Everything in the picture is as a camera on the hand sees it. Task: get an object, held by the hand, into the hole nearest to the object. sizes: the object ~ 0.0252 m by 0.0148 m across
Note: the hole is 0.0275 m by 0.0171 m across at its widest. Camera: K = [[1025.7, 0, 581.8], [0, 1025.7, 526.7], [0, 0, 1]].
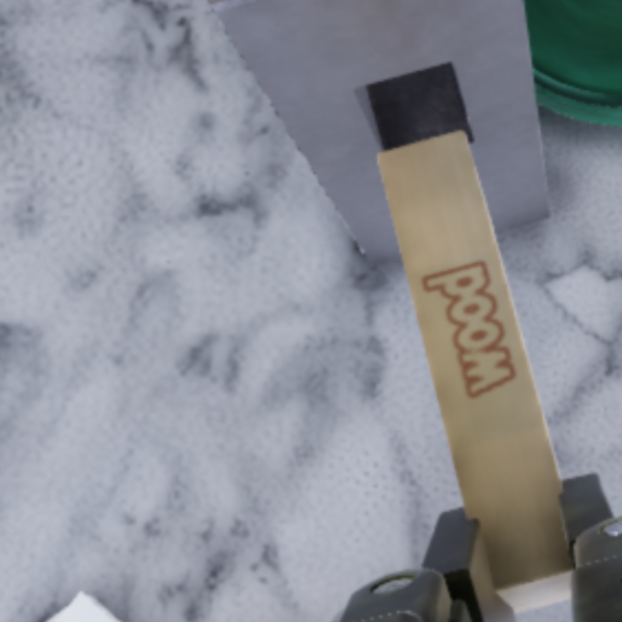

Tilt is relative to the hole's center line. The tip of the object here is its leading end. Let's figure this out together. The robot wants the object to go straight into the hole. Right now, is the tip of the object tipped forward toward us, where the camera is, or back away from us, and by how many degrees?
Back away from us, 6 degrees.

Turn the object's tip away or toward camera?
toward

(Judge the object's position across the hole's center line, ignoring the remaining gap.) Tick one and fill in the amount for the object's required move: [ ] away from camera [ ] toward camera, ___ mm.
Away from camera, 3 mm

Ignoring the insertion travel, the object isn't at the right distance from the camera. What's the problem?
It's too close to the camera.
